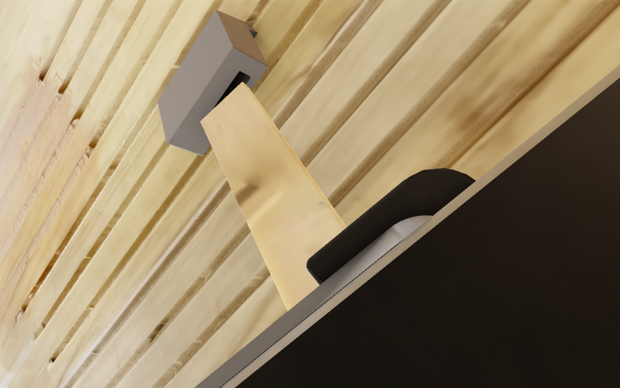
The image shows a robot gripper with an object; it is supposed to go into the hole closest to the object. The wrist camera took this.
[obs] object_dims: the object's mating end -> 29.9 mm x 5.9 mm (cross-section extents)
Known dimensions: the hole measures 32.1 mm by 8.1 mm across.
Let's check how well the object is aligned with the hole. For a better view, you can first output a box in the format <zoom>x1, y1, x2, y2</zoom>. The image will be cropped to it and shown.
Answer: <zoom>100, 0, 390, 290</zoom>
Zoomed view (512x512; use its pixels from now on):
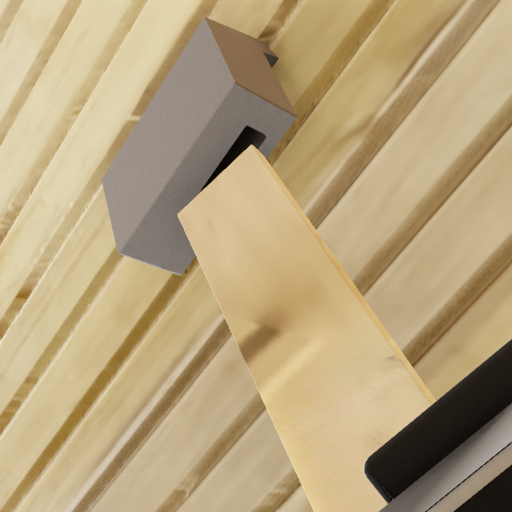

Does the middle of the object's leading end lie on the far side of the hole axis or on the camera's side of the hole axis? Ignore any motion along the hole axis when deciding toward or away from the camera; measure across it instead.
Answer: camera's side

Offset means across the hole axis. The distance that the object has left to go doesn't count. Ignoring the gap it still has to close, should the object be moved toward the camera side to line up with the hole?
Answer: No

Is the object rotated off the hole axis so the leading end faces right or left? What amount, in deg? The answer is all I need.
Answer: left, 4.7 degrees

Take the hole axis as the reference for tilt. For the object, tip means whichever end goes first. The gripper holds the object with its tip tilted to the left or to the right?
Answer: The tip is tilted to the left.

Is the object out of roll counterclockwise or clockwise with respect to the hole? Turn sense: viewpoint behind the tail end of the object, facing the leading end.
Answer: clockwise

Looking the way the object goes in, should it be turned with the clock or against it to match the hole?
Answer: Against it

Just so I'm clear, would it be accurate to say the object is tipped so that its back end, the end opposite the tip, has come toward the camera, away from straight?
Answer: Yes

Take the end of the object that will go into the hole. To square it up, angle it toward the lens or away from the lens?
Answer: Toward the lens
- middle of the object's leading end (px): (220, 185)
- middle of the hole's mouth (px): (229, 169)
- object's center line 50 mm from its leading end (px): (272, 275)
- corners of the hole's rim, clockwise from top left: (246, 124), (267, 135), (213, 211), (191, 202)
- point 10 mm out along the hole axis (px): (236, 187)
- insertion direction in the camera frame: [-0.33, -0.69, 0.64]
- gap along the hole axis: 24 mm
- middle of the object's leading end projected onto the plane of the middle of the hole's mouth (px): (203, 140)
